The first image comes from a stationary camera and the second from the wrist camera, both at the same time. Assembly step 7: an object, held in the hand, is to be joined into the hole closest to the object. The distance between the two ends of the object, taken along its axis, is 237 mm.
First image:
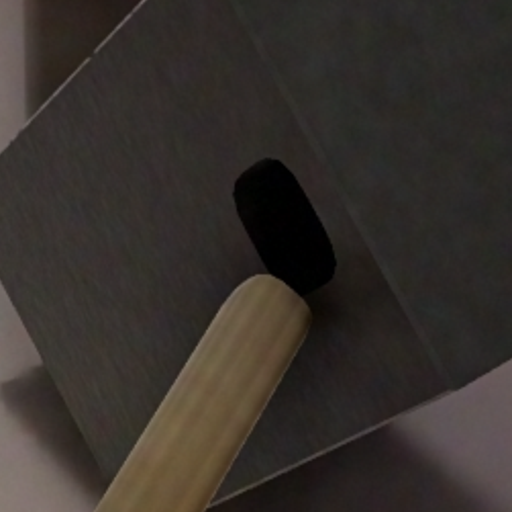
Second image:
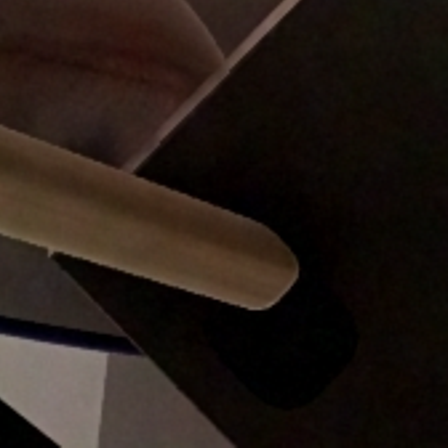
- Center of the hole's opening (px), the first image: [283, 228]
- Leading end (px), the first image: [277, 298]
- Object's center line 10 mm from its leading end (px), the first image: [228, 379]
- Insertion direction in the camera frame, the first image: [0.80, -0.37, 0.48]
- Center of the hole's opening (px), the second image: [281, 330]
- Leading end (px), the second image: [263, 268]
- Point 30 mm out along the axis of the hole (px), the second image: [316, 359]
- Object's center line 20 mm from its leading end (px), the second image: [175, 238]
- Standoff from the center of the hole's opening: 2.2 mm
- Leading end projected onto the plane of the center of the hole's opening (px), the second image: [261, 267]
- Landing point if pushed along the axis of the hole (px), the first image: [297, 288]

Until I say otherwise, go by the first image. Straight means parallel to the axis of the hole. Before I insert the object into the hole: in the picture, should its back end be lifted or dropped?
Lifted

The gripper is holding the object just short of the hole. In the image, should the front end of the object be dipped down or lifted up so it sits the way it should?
down

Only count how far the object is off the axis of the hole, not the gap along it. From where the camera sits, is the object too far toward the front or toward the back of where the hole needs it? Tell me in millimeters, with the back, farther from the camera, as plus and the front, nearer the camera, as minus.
+2.6 mm

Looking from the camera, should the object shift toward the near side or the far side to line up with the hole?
Near side

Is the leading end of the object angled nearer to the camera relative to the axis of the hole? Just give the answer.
No

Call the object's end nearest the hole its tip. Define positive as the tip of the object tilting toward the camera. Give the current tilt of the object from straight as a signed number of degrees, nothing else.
-14

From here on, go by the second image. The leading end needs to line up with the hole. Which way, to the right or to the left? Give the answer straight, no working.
Right

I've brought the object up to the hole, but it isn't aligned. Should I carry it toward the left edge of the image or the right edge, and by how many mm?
The right edge, 1.3 mm
